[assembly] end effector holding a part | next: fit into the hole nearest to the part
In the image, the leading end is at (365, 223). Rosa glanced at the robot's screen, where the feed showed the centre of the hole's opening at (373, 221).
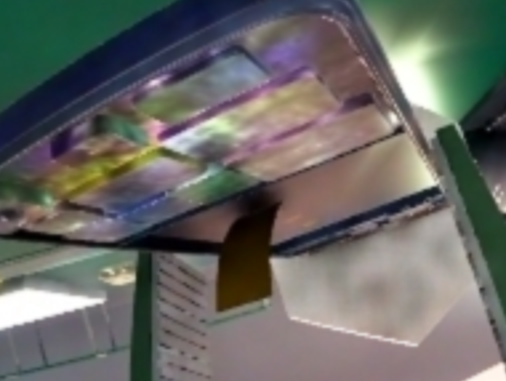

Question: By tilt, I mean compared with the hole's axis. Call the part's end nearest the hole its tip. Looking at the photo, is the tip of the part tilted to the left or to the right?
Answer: To the right.
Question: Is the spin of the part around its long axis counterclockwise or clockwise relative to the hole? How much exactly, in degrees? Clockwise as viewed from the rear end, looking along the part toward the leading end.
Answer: 0°
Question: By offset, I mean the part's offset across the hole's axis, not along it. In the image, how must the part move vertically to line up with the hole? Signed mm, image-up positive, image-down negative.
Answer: +2.7 mm
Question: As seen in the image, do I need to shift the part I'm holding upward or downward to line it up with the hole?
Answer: upward
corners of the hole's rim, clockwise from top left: (291, 237), (450, 181), (458, 204), (298, 259)
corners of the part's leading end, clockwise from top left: (292, 240), (436, 187), (442, 204), (297, 256)
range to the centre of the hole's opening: 23.5 cm
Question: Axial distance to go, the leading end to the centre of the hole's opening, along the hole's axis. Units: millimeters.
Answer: Hard to tell from nearly end-on: about 11 to 36 mm. A side view would help.
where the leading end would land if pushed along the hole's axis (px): (371, 227)
